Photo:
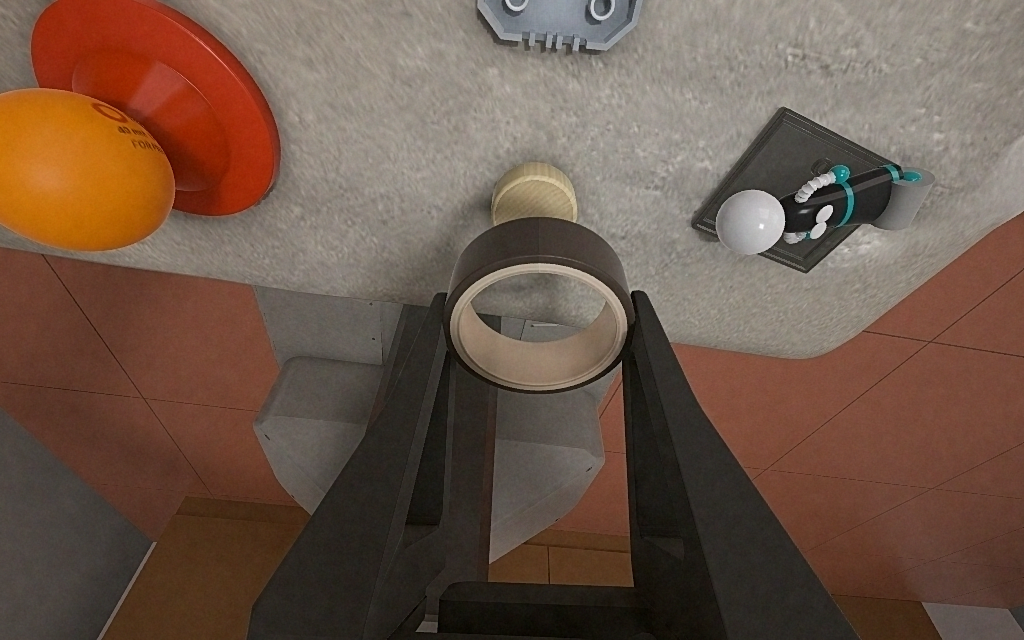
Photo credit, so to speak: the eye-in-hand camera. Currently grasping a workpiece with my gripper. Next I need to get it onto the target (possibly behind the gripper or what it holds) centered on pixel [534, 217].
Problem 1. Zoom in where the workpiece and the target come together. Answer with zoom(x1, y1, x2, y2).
zoom(360, 80, 730, 450)
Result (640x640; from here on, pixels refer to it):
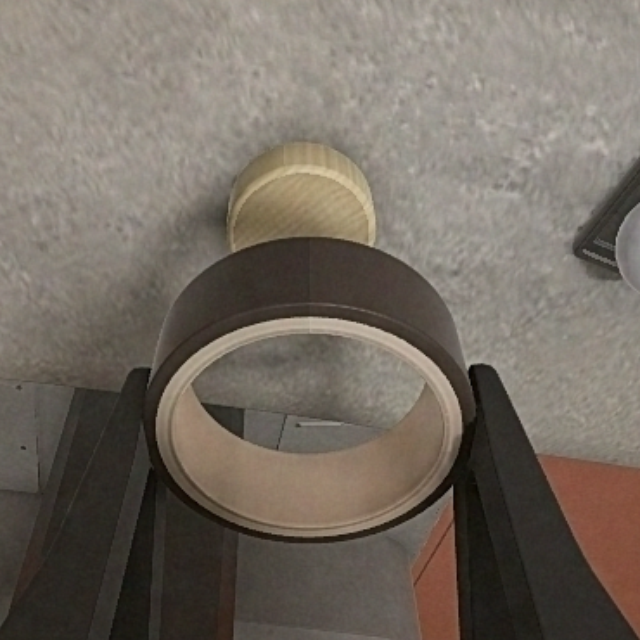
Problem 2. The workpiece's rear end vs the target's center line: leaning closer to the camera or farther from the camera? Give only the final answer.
Closer
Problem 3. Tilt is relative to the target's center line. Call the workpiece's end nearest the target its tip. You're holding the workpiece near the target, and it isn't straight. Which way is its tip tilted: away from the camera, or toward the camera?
away
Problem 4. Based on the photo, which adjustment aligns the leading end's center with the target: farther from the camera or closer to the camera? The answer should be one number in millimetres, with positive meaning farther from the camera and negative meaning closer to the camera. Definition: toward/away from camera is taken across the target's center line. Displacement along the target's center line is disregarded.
4.5
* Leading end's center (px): [306, 369]
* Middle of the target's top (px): [301, 237]
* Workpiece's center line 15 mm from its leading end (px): [307, 433]
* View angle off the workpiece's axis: 39 degrees
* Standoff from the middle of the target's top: 48.7 mm
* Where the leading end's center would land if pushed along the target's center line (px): [301, 218]
